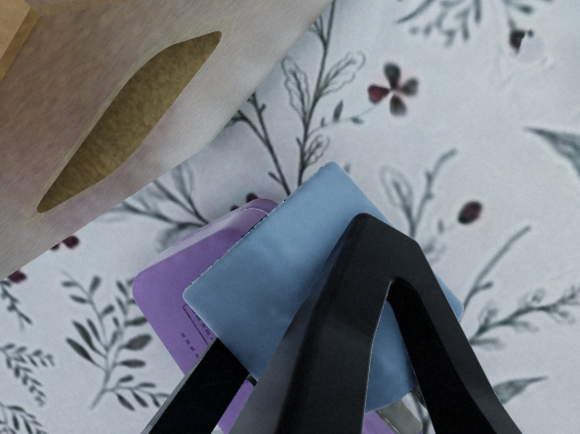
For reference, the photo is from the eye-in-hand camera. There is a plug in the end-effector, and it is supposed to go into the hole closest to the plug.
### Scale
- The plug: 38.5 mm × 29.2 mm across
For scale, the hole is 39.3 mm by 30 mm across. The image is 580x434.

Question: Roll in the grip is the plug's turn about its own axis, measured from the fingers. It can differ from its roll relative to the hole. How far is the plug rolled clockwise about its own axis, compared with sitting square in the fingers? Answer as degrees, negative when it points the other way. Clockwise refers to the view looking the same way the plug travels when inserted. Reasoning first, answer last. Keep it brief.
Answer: Across its leading end, its midline runs from (207, 266) to (292, 191)
Square in the fingers, that would run from (212, 262) to (287, 195)
So it's rolled about 7° counterclockwise
=> -7

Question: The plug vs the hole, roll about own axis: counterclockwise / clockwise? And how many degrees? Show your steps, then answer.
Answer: Across its leading end, its midline runs from (207, 266) to (292, 191)
Matched to the hole, that would run from (221, 254) to (279, 203)
So it's rolled about 19° counterclockwise
=> Counterclockwise, 19°

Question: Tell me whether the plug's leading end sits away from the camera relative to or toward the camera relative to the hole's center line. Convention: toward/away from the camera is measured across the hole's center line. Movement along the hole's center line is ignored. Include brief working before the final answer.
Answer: Leading end at (253, 226), hole at (131, 122)
Gap along the axis ≈ 27.4 mm
Pushed straight in, it lands at (154, 130)
Its miss has a component of 21.8 px away from the camera
Scale that way ≈ 1.13 px/mm
Offset = 21.8 / 1.13 = 19.3 mm
=> Away

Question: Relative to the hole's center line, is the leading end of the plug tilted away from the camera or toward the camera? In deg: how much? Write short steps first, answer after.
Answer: If it were straight, the plug would be seen about 91° from end-on
It's seen about 90° from end-on
Its rear end leans 91 - 90 = 1° toward the camera, so its leading end points away from the camera
=> Away, 1°

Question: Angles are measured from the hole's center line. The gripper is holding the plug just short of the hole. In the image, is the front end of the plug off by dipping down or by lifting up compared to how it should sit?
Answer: up

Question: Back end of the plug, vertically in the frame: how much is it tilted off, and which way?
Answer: 4°, down

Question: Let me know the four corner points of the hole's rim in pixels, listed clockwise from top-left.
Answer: (147, 52), (233, 25), (120, 168), (22, 225)

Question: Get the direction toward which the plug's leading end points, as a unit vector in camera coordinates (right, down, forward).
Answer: [-0.67, -0.75, 0.00]

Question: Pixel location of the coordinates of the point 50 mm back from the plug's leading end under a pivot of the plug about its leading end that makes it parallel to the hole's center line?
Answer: (430, 400)

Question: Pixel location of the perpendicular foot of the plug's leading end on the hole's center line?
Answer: (246, 234)
